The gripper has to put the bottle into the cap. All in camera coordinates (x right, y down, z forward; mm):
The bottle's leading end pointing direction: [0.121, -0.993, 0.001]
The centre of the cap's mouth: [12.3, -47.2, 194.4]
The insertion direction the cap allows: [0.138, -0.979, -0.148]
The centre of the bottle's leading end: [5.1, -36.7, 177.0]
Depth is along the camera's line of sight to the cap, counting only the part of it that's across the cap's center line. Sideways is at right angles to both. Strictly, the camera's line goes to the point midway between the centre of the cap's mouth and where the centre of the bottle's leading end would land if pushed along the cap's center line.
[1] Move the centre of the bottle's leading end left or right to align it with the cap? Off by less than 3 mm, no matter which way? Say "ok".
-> Right

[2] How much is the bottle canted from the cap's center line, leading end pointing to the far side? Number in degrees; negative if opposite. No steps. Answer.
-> 9

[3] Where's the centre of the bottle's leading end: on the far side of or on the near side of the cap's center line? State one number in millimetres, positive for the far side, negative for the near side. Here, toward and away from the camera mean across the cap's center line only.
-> -19.0

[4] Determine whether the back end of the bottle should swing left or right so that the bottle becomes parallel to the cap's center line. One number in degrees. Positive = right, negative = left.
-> -1
